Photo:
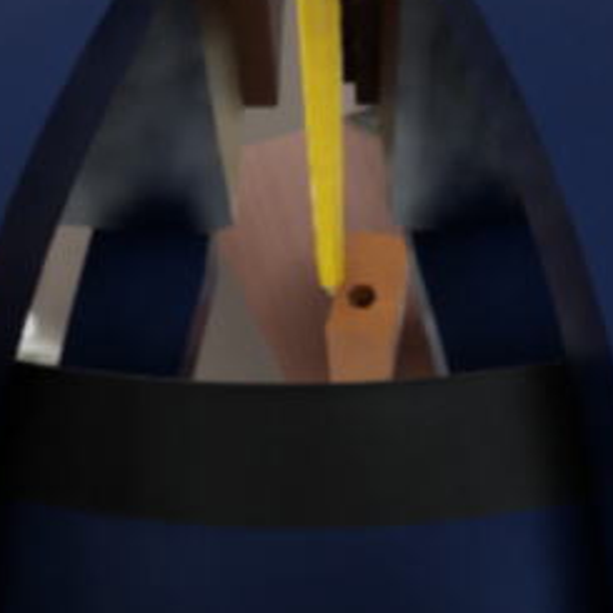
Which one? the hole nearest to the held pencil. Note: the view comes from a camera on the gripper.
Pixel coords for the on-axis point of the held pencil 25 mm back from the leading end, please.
[329, 258]

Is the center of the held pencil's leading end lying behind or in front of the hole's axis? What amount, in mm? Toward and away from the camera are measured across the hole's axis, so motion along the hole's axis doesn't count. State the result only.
Behind, 0.4 mm

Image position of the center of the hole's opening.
[361, 296]

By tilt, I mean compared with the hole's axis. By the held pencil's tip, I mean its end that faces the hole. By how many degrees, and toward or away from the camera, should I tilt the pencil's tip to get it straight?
4 degrees, toward the camera.

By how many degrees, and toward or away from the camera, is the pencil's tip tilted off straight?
4 degrees, away from the camera.

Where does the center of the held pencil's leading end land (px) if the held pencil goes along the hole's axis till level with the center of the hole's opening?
[331, 296]

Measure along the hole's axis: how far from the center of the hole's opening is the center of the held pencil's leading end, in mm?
2.1 mm

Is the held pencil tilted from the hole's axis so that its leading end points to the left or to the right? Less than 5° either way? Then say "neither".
neither

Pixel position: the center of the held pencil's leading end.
[331, 293]

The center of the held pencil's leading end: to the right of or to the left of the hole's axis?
Left
